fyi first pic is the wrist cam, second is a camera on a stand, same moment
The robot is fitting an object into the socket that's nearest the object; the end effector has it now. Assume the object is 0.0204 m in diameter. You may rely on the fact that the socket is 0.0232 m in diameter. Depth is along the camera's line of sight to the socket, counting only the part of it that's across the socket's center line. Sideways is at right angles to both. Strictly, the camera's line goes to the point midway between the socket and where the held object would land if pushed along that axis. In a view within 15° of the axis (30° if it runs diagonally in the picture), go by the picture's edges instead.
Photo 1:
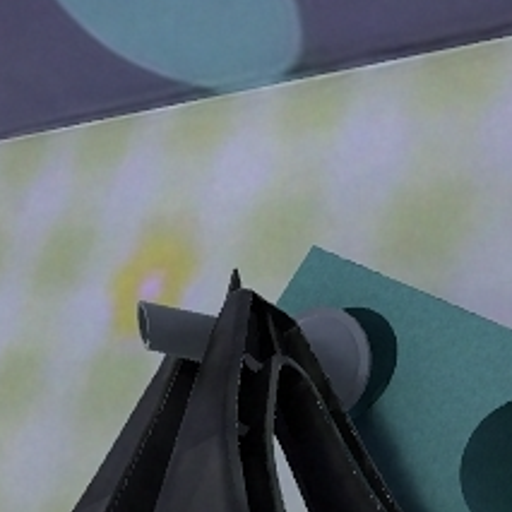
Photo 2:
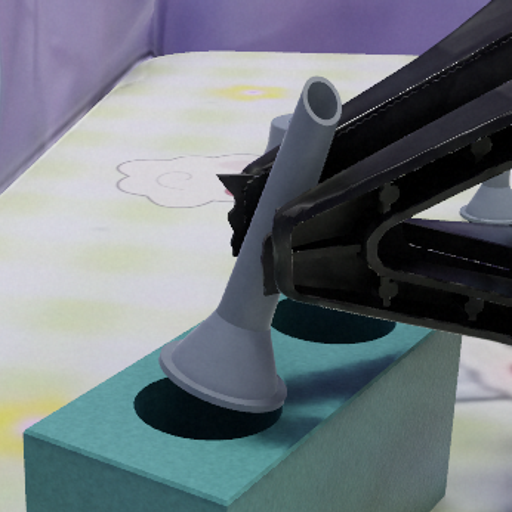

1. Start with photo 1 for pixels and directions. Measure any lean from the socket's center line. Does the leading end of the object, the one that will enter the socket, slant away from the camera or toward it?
away

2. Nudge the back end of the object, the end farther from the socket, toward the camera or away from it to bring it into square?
Away from it

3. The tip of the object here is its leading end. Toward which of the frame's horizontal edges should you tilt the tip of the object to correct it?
Toward the bottom edge

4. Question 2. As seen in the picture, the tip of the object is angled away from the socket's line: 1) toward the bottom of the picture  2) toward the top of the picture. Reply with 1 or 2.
2

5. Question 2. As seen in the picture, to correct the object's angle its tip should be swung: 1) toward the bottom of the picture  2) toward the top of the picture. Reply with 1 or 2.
1

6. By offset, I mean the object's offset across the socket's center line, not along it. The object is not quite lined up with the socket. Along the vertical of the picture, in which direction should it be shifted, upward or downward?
Upward

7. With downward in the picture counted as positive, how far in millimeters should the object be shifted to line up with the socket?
-2 mm
